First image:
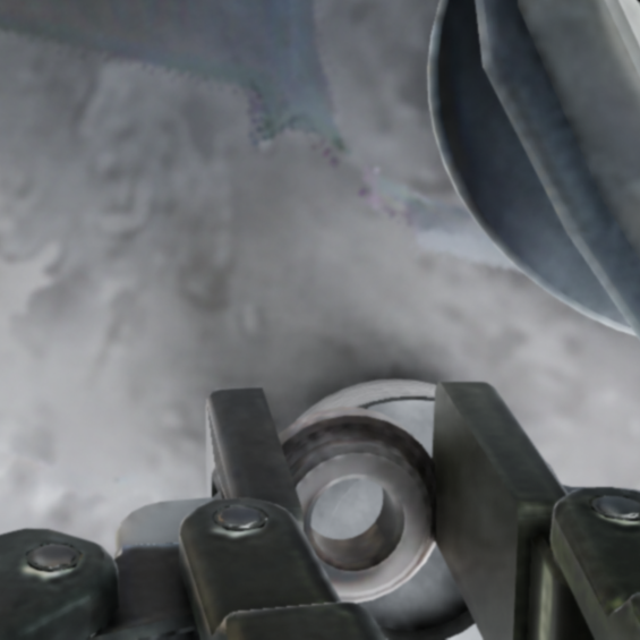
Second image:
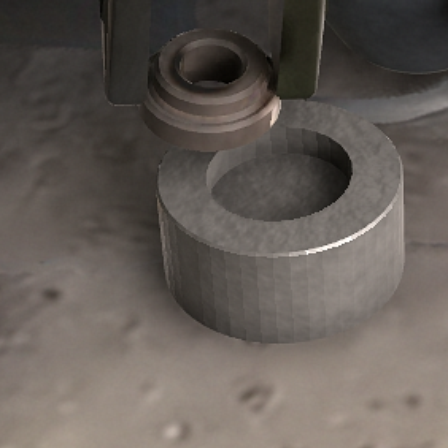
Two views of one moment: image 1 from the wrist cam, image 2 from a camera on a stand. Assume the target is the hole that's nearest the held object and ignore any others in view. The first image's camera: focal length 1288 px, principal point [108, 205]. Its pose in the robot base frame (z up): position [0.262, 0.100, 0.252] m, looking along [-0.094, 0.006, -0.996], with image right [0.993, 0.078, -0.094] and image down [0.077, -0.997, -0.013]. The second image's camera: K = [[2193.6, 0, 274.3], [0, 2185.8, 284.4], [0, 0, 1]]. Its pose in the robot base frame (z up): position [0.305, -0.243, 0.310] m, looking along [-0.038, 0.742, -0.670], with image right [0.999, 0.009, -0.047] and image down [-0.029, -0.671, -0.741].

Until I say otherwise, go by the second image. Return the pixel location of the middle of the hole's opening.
[279, 173]
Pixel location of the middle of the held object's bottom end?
[209, 105]
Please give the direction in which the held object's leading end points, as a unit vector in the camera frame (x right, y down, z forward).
[-0.05, 0.68, 0.73]
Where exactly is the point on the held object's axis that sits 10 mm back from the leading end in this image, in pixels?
[211, 62]
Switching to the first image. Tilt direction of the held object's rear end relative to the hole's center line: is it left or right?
right
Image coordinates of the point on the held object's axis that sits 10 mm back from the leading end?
[355, 522]
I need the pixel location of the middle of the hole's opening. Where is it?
[416, 551]
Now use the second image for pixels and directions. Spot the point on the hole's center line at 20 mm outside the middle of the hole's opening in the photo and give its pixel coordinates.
[273, 81]
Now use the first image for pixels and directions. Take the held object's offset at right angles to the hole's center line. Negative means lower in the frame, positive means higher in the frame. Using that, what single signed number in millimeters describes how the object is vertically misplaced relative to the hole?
+9.3 mm
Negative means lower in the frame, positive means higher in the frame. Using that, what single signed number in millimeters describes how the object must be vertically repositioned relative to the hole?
-9.3 mm
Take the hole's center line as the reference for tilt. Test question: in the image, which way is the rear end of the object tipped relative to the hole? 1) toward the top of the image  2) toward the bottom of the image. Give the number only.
2
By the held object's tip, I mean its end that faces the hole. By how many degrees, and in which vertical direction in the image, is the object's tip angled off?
6° up
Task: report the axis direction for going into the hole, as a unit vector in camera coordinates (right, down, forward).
[0.09, 0.01, 1.00]
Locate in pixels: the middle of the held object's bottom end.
[341, 497]
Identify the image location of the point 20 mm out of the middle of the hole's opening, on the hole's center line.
[439, 592]
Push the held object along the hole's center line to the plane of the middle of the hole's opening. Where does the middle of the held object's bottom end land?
[335, 483]
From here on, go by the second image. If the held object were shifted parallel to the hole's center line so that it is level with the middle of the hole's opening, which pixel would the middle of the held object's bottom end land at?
[212, 145]
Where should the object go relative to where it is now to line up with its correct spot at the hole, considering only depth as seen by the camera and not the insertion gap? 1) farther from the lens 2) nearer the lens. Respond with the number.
2
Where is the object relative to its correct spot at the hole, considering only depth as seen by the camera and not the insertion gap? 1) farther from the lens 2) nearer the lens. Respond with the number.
1
